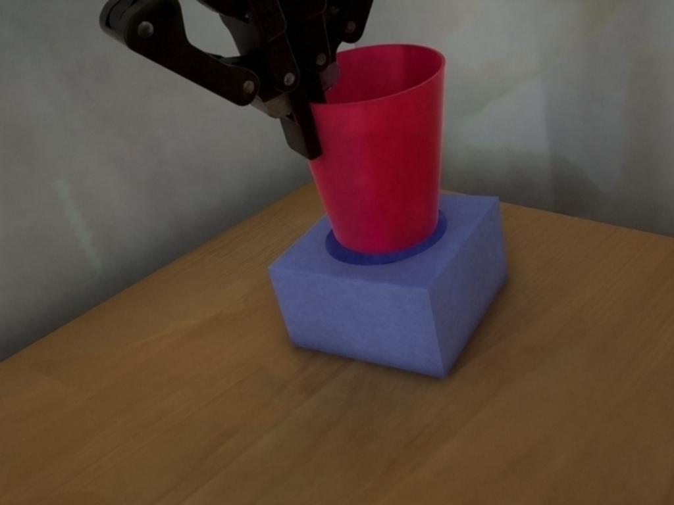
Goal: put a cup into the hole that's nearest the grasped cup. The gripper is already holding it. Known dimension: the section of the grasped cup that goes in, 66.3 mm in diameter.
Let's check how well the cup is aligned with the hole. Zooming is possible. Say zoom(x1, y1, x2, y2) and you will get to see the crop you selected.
zoom(260, 0, 550, 290)
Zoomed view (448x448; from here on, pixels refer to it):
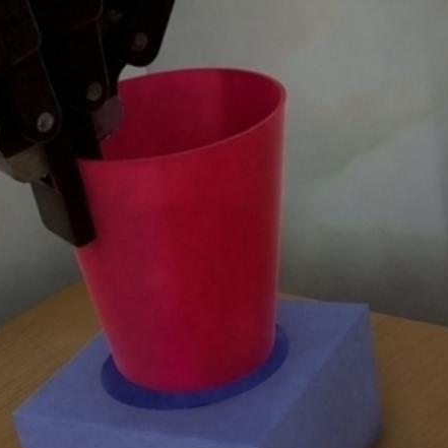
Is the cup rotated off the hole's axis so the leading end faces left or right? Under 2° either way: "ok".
left
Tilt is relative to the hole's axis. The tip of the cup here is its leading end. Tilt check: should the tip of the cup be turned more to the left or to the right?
right
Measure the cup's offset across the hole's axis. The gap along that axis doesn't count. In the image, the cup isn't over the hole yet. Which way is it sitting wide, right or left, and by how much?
Right, 1 mm
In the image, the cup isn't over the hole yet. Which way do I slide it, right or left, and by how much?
Left, 1 mm
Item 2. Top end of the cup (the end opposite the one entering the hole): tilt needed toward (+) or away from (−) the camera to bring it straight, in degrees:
-4°
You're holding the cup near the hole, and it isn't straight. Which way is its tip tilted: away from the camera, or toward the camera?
away
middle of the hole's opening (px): [193, 357]
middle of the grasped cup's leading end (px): [193, 345]
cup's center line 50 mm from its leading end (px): [173, 215]
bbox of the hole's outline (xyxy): [100, 311, 289, 410]
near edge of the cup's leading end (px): [203, 390]
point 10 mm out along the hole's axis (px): [188, 332]
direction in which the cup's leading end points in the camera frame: [0.17, 0.82, 0.55]
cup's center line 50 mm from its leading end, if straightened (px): [165, 213]
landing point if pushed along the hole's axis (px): [195, 355]
